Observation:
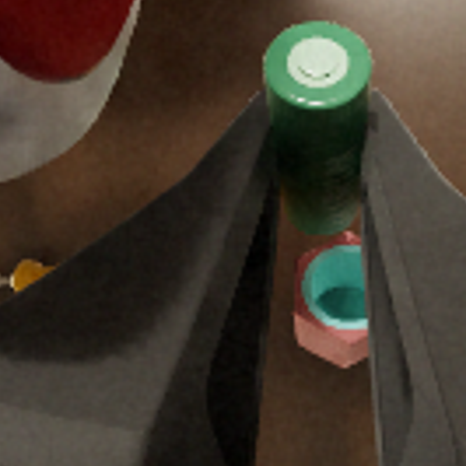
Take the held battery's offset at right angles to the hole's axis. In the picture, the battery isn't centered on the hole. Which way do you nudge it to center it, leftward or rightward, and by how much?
Rightward, 6.9 mm
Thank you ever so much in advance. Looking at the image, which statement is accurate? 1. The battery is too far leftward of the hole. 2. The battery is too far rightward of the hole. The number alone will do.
1
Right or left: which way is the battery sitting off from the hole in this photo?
left
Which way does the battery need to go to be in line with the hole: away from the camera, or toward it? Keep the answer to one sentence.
It needs to go toward the camera.
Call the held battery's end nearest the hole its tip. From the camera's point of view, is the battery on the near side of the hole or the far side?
The far side.
